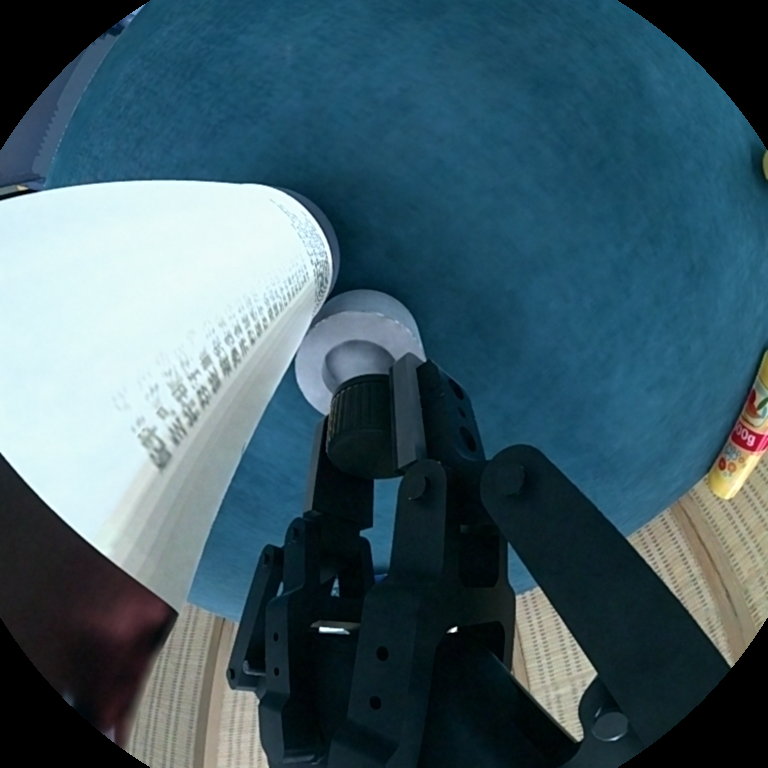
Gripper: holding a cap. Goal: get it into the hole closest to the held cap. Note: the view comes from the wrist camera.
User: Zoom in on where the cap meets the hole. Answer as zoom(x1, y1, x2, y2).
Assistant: zoom(230, 280, 470, 520)
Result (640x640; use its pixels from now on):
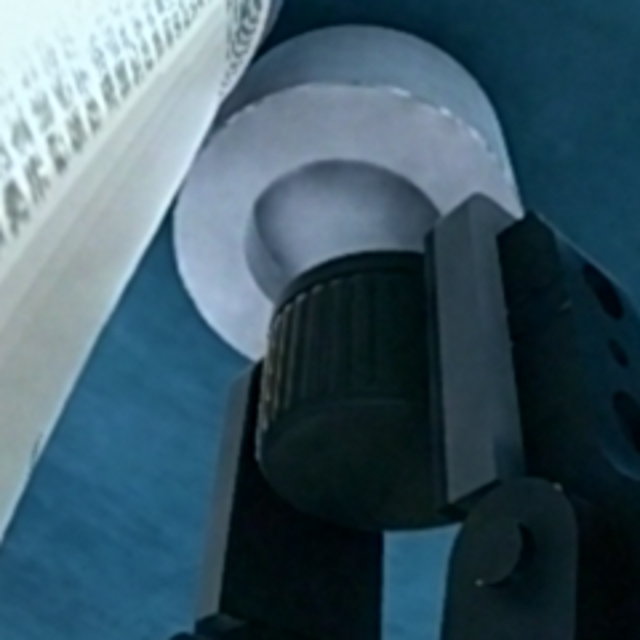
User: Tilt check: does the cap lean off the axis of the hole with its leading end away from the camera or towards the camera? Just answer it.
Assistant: Towards
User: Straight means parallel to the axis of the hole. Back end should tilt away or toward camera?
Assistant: toward
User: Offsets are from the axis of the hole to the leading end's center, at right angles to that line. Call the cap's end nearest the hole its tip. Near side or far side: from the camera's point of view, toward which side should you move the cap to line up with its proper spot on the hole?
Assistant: Far side
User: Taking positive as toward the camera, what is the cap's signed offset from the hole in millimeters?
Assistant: +5.2 mm
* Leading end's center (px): [393, 338]
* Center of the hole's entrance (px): [346, 252]
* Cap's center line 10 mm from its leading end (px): [393, 403]
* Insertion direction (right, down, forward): [-0.01, -0.54, 0.84]
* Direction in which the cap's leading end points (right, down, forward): [-0.02, -0.70, 0.71]
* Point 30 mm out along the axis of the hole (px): [333, 375]
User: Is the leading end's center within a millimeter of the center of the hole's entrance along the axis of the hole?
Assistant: No
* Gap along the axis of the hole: 28.2 mm
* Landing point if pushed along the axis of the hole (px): [395, 226]
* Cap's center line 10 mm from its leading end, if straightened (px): [392, 390]
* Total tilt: 12 deg
